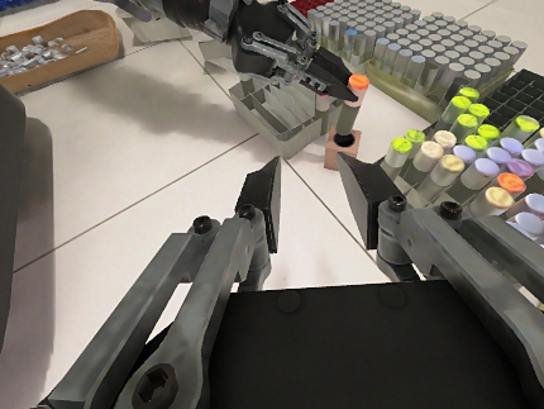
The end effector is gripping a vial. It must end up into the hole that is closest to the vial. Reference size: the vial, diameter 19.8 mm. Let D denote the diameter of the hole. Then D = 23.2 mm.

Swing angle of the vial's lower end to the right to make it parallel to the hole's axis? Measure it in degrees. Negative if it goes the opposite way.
6
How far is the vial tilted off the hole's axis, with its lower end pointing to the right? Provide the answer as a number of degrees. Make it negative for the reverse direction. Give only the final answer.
-6
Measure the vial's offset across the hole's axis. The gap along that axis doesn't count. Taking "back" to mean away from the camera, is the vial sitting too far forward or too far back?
too far back
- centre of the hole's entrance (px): [344, 139]
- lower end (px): [342, 129]
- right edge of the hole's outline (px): [354, 140]
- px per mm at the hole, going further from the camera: 0.6
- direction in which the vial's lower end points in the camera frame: [0.00, 0.56, 0.83]
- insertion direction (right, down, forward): [0.09, 0.61, 0.79]
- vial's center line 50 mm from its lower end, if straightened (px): [347, 99]
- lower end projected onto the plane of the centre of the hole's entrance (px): [342, 131]
